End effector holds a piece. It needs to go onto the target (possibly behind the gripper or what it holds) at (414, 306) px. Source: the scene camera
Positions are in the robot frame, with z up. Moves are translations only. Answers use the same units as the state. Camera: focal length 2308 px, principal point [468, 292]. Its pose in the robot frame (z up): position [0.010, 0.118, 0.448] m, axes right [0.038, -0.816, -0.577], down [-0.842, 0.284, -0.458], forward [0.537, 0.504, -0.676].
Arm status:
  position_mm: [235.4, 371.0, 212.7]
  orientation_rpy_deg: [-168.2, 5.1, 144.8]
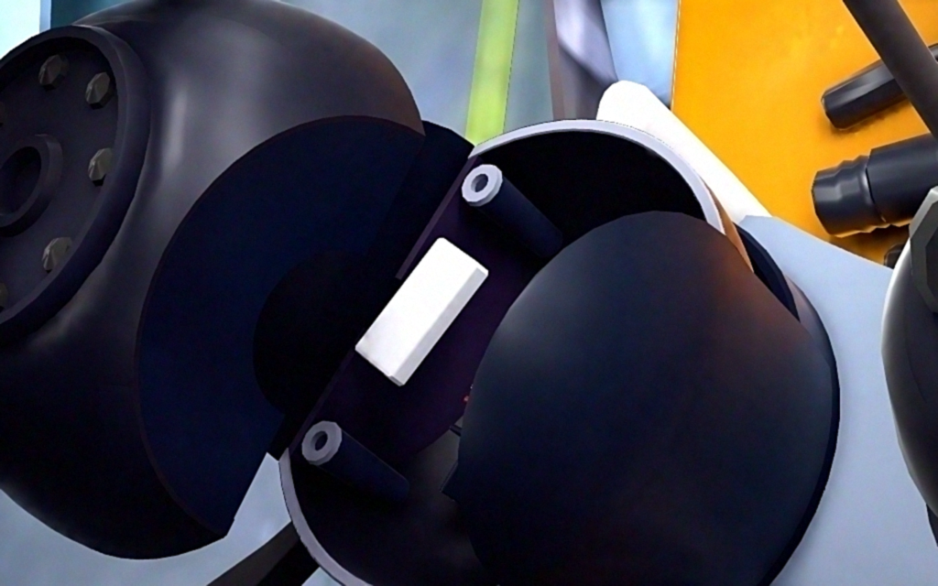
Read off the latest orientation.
[-168.2, 5.1, 144.8]
